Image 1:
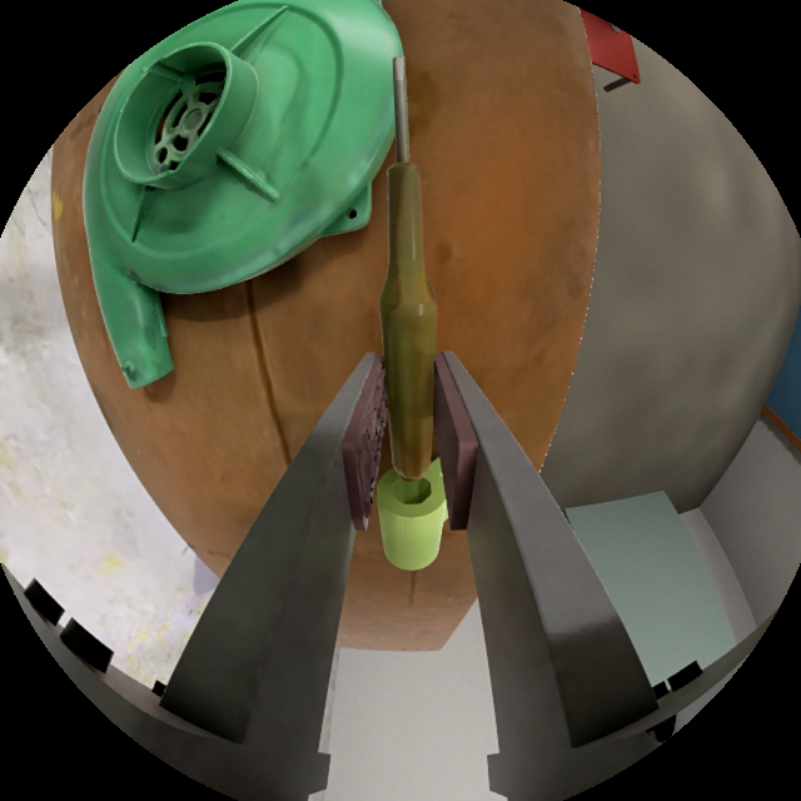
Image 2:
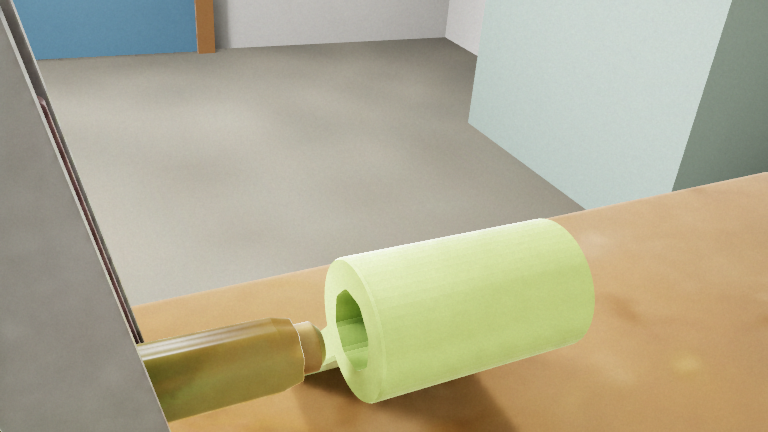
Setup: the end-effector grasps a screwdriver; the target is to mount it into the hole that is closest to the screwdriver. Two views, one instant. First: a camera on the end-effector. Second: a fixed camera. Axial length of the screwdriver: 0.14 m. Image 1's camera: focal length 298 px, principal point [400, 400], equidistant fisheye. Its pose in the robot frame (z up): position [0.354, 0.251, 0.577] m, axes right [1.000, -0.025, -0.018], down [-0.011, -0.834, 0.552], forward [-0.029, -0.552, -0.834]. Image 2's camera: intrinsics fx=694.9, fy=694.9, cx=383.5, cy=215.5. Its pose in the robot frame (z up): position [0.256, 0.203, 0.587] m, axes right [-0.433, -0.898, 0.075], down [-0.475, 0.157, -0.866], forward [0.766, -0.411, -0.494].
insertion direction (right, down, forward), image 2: [0.90, -0.16, 0.41]
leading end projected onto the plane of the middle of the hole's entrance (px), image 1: [411, 485]
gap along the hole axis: 7 mm
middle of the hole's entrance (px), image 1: [411, 488]
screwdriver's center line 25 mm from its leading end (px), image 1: [410, 427]
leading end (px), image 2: [319, 344]
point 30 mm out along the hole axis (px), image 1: [411, 433]
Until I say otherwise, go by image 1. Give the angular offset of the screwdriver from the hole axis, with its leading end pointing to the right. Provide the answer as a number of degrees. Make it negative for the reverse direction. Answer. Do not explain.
1
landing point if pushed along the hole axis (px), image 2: [350, 336]
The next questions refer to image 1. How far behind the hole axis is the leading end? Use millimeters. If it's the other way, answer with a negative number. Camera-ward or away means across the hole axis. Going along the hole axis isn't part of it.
2
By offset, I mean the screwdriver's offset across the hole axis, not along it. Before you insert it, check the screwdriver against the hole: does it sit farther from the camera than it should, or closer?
Farther
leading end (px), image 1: [411, 475]
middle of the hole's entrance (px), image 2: [351, 330]
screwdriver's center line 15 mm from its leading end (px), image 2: [245, 362]
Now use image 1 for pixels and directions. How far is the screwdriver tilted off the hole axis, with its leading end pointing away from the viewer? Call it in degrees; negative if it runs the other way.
1
